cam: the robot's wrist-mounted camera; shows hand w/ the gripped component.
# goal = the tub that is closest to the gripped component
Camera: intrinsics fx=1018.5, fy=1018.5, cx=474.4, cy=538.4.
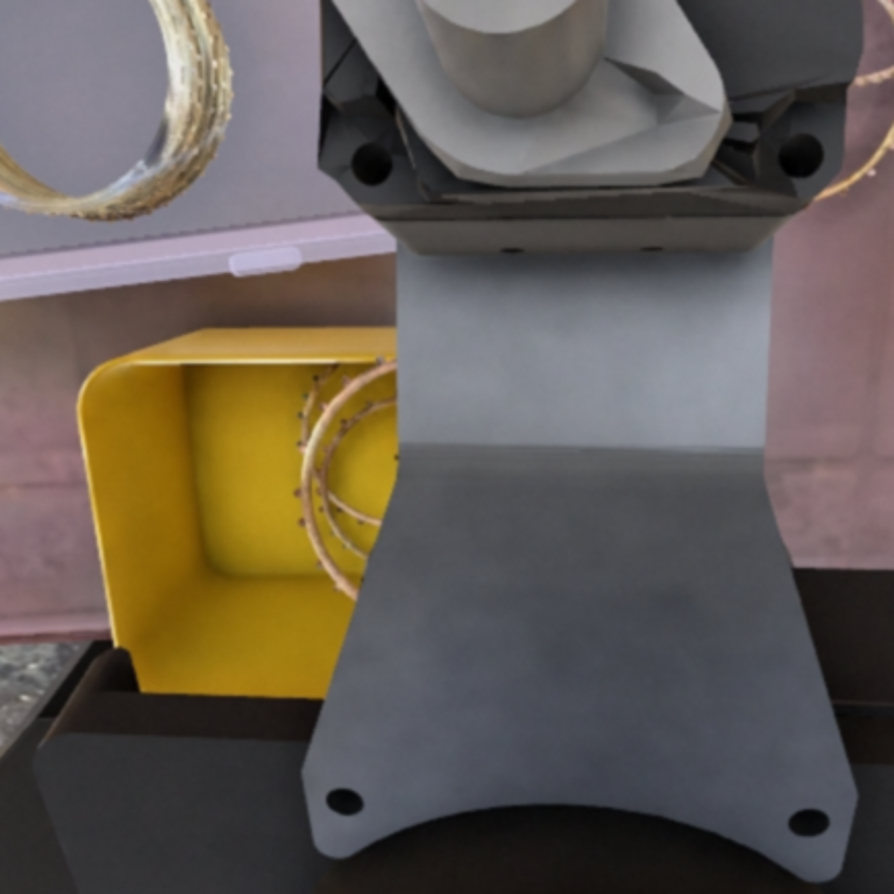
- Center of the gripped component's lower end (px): (441,495)
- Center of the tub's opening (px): (379,537)
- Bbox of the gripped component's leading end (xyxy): [296, 344, 592, 636]
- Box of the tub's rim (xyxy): [78, 356, 663, 699]
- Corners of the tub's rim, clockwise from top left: (78,363), (663,356), (643,690), (126,699)
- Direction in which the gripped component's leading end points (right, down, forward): [0.13, -0.24, 0.96]
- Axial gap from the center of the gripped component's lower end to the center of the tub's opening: 29 mm
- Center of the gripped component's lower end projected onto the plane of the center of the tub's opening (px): (442,454)
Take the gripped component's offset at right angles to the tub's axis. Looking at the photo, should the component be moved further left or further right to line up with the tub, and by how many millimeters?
Further left, 12 mm
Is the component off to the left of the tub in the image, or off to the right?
It's off to the right.
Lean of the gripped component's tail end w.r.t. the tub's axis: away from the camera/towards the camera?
Towards
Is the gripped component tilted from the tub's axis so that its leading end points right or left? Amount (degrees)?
Right, 10°
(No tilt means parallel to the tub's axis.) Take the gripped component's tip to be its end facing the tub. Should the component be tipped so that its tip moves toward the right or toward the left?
Its tip should move toward the left.
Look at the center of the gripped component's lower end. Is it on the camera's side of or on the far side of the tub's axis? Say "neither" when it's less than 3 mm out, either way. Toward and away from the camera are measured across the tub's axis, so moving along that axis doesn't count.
Camera's side
